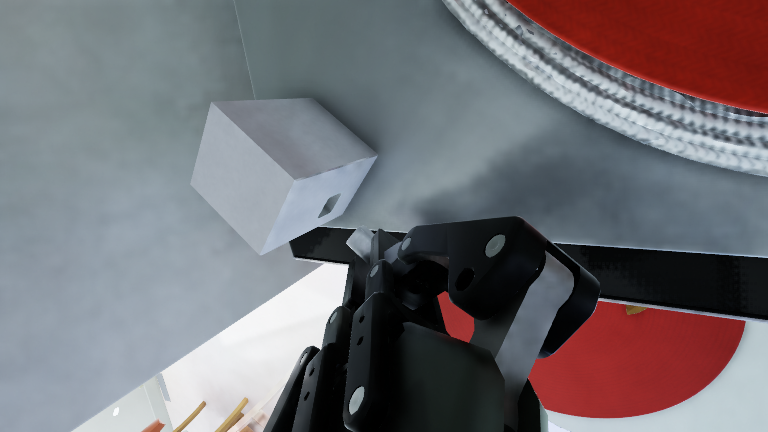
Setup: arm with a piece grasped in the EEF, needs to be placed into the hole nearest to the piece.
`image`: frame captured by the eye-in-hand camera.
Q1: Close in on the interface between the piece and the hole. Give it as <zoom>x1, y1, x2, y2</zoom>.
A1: <zoom>270, 150, 370, 250</zoom>
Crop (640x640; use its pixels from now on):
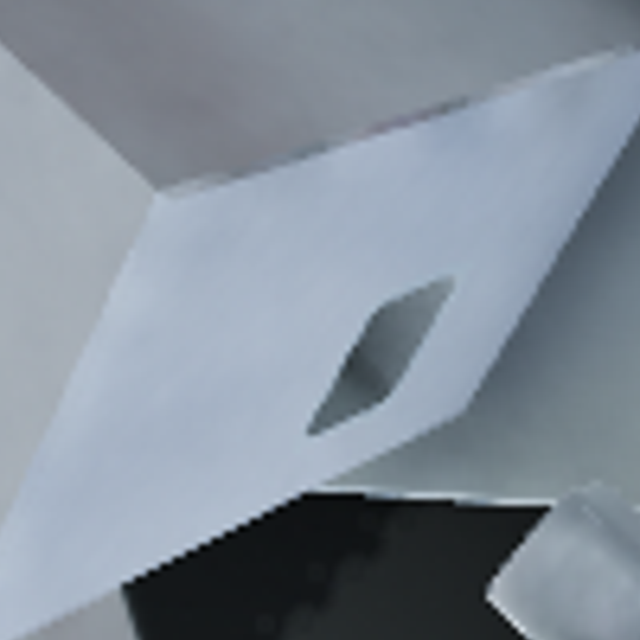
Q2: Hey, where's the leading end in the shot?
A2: (540, 533)
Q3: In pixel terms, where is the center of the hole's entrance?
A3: (382, 356)
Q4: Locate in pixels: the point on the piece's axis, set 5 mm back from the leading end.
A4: (585, 575)
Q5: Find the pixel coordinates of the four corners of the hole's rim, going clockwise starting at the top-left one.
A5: (375, 306), (465, 268), (388, 401), (298, 444)
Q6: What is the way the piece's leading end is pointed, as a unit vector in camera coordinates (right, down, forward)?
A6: [-0.73, -0.67, 0.17]
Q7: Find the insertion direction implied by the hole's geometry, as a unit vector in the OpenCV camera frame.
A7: [-0.73, -0.66, 0.19]
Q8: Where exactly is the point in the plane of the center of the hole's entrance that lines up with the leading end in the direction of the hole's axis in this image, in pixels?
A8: (374, 377)
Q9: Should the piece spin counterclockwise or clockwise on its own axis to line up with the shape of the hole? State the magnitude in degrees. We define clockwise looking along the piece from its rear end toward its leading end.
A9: 17° counterclockwise
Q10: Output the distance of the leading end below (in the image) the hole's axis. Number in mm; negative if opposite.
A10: 1.7
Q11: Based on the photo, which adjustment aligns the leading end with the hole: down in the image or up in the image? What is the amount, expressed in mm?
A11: 1.7 mm up
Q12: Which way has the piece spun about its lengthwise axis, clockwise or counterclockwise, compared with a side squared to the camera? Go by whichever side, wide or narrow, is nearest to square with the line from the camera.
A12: counterclockwise
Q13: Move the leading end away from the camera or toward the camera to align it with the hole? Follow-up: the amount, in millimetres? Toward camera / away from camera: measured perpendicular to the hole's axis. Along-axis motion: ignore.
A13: 2.2 mm toward
